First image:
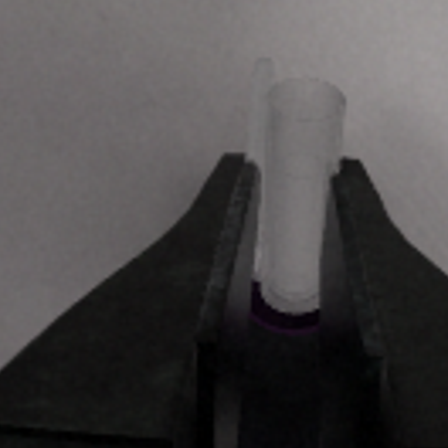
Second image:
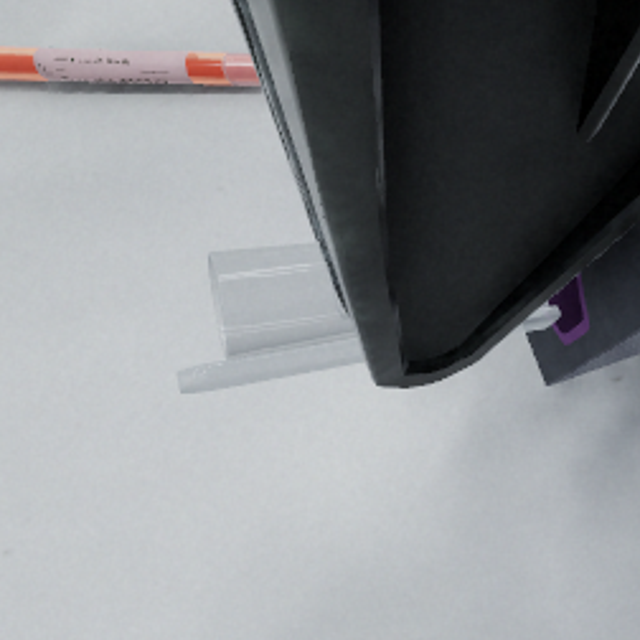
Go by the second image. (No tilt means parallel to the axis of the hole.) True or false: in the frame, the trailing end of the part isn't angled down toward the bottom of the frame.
True

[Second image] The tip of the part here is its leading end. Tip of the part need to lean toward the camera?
Yes

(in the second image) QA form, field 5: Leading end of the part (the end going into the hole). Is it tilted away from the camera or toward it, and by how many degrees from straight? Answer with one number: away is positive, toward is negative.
3°
